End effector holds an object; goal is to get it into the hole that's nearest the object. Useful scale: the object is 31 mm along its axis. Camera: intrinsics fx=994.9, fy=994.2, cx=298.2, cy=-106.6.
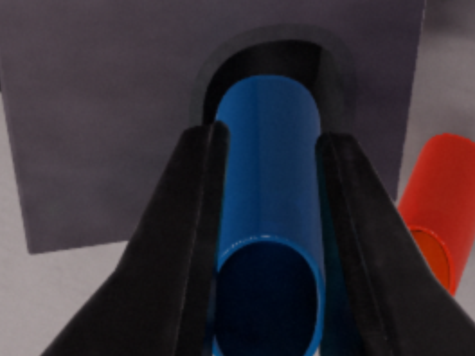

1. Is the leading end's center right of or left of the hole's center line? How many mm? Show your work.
Leading end at (266, 146), hole at (273, 121)
Gap along the axis ≈ 3.5 mm
Pushed straight in, it lands at (262, 129)
Its miss has a component of 12.3 px left
Scale that way ≈ 6.52 px/mm
Offset = 12.3 / 6.52 = 1.9 mm
Answer: 1.9 mm left

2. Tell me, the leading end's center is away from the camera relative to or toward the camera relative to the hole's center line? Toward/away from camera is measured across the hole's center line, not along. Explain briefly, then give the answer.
Leading end at (266, 146), hole at (273, 121)
Gap along the axis ≈ 3.5 mm
Pushed straight in, it lands at (262, 129)
Its miss has a component of 5.8 px away from the camera
Scale that way ≈ 4.46 px/mm
Offset = 5.8 / 4.46 = 1.3 mm
Answer: Away

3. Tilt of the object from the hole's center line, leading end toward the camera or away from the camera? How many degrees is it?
9° away

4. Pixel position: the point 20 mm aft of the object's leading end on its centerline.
(265, 247)

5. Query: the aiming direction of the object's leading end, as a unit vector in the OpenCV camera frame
[-0.02, -0.44, 0.90]

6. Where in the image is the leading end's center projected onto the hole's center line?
(277, 137)

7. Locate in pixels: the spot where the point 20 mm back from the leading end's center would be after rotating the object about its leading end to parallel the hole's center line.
(293, 258)
